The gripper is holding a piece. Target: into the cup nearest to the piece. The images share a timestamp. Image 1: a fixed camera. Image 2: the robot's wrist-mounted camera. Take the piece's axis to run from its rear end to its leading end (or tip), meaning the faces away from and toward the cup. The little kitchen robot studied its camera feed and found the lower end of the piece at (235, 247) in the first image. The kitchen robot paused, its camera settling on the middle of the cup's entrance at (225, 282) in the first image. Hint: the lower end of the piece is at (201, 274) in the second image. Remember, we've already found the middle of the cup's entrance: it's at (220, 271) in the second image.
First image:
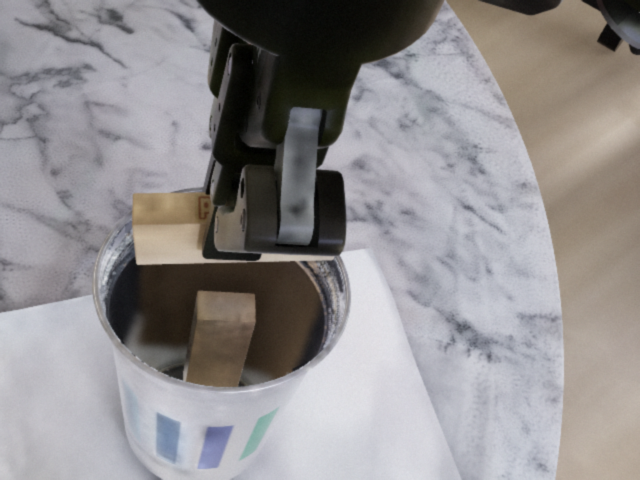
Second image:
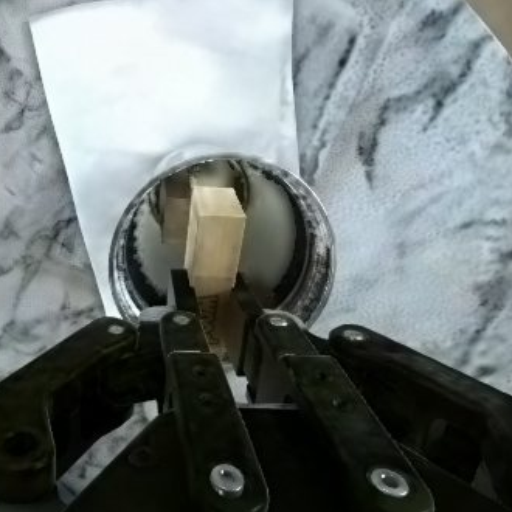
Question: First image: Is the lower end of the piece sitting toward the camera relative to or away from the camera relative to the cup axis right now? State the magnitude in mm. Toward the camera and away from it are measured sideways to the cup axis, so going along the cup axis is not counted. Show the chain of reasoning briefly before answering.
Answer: The first image: leading end at (235, 247), cup at (225, 282)
The second image: leading end at (201, 274), cup at (220, 271)
Let g be the gap along the axis, d the offset away from the first image's camera, and s the offset to the right in the first image
s ≈ 0.9 mm
In the first image it looks 14.1 mm out along the axis: 0.58 g + 0.82 d = 14.1
In the second image it looks -0.5 mm out along the axis: 0.44 g - 0.48 d - 0.76 s = -0.5
Solving: g = 10.8 mm, d = 9.5 mm
Answer: away, 9.5 mm
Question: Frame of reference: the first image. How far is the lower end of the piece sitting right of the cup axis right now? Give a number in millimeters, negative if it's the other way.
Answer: 0.9
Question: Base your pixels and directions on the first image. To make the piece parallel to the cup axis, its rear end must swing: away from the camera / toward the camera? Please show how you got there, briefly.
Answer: Leading end at (235, 247)
10 mm back along its center line: (236, 231)
If it were straight, that would be at (238, 231)
The difference has a component of 1.0 px toward the camera
At about 2.1 px/mm, that's 1.0 / 2.1 = 0.5 mm
Its rear end leans asin(0.5 / 10) = 3° that way, so its leading end points away from the camera
Answer: away
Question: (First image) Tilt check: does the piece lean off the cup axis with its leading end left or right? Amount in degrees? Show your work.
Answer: Leading end at (235, 247)
10 mm back along its center line: (236, 231)
If it were straight, that would be at (238, 231)
The difference has a component of 2.7 px left
At about 2.68 px/mm, that's 2.7 / 2.68 = 1.0 mm
Its rear end leans asin(1.0 / 10) = 6° that way, so its leading end points right
Answer: right, 6 deg
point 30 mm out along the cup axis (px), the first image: (235, 235)
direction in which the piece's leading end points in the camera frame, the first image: [-0.09, 0.58, 0.81]
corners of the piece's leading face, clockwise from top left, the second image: (192, 185), (233, 187), (209, 348), (175, 346)
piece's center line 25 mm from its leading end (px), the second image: (208, 312)
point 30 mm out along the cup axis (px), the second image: (230, 306)
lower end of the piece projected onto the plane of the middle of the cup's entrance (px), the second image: (199, 263)
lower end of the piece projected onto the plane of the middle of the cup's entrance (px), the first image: (231, 263)
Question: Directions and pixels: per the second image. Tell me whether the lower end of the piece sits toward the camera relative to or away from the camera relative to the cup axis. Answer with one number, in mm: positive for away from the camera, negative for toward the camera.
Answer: -5.5
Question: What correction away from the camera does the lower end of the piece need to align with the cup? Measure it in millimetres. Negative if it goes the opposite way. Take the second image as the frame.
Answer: 5.5
